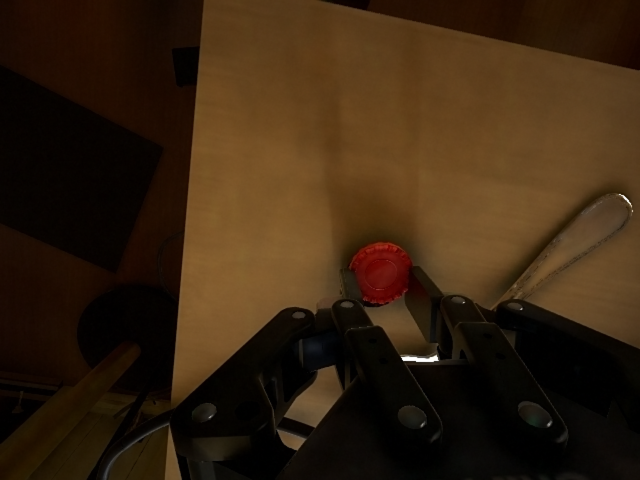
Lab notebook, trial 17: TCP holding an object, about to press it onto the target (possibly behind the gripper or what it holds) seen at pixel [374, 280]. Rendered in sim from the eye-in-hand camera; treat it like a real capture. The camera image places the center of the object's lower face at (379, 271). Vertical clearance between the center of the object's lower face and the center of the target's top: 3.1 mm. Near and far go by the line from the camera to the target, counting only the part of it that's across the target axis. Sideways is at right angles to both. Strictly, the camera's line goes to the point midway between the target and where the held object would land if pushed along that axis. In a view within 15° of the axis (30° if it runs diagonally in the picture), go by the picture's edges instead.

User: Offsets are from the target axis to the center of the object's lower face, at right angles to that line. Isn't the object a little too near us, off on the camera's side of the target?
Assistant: Yes

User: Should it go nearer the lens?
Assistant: No

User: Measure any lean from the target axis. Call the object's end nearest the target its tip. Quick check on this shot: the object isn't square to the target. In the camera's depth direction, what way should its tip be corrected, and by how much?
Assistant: Away from the camera, 4°

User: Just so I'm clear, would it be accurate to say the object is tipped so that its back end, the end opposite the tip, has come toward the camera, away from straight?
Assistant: No

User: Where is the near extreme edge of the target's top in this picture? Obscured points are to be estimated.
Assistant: (361, 254)

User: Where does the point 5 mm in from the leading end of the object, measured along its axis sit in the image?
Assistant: (381, 275)

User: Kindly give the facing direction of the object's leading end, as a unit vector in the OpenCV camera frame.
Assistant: [-0.04, -0.32, 0.95]

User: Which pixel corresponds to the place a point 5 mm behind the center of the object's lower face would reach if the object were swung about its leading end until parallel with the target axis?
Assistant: (381, 274)

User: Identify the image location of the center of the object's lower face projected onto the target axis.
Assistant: (375, 282)

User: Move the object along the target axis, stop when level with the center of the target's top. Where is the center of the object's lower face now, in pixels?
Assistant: (378, 269)
